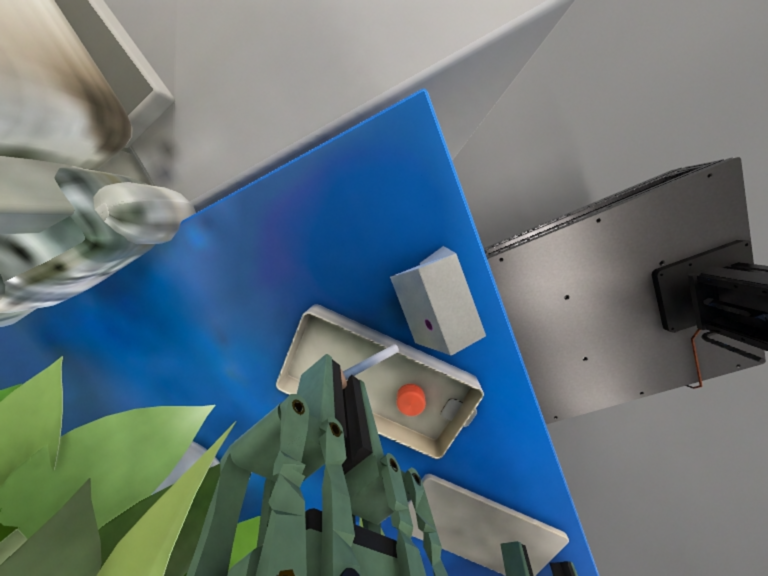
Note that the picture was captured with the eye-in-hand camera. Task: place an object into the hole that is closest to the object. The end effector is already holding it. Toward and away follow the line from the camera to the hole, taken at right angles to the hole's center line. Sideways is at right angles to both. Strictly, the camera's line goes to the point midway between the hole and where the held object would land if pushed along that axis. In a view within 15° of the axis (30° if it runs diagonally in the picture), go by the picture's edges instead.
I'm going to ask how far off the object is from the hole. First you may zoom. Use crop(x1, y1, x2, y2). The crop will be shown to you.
crop(340, 290, 440, 390)
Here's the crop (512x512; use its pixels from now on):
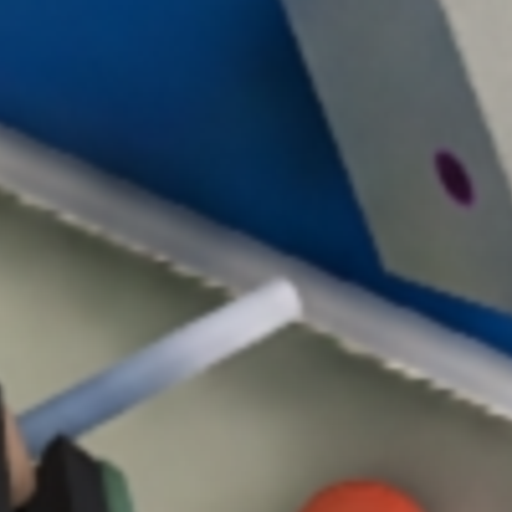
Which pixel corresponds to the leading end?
(293, 294)
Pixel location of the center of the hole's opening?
(454, 178)
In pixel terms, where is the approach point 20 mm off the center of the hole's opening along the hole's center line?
(327, 241)
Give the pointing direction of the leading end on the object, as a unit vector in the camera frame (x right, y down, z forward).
[0.88, -0.37, 0.31]
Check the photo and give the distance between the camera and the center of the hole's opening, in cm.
17.6 cm
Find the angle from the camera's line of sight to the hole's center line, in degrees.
66°
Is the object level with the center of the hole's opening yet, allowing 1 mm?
no
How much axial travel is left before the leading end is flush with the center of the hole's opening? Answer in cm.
2.31 cm
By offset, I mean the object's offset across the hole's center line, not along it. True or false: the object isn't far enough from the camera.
False
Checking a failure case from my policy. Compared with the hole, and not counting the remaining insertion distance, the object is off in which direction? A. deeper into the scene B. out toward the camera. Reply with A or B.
A
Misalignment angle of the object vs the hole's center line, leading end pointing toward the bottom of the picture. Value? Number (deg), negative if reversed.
0
